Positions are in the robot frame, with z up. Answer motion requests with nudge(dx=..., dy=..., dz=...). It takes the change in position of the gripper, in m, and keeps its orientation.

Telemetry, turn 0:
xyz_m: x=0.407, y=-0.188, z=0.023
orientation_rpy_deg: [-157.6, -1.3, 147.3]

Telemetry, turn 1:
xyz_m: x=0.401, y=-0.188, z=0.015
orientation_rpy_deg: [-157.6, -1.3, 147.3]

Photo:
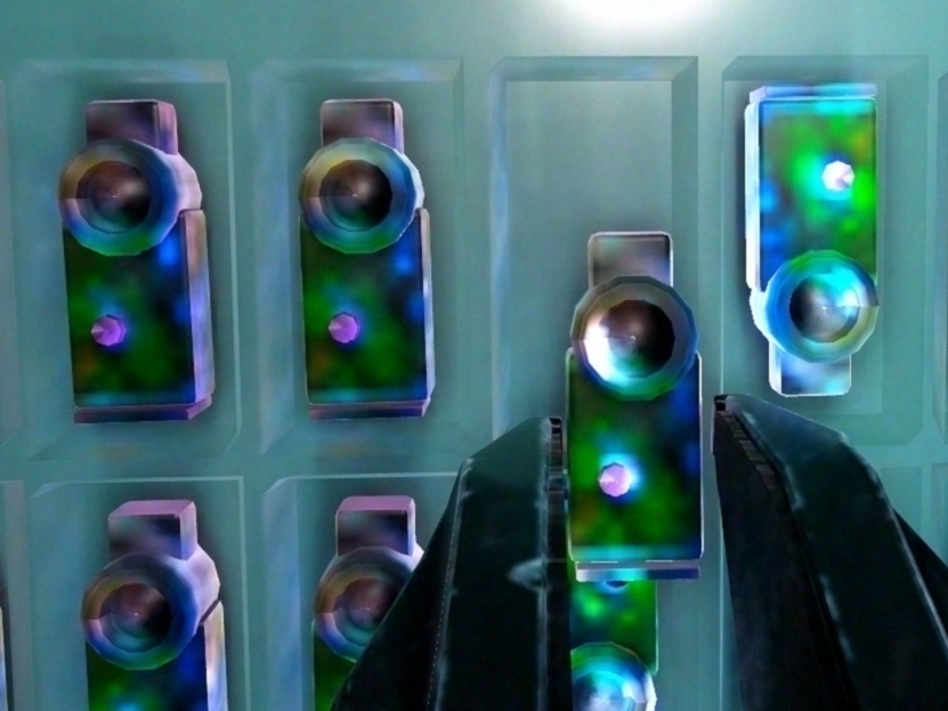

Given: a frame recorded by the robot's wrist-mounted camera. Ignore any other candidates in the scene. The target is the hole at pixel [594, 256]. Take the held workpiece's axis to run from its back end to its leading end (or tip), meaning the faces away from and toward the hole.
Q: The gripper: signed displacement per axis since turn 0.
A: x=-0.006, y=0.000, z=-0.008

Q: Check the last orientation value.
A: [-157.6, -1.3, 147.3]
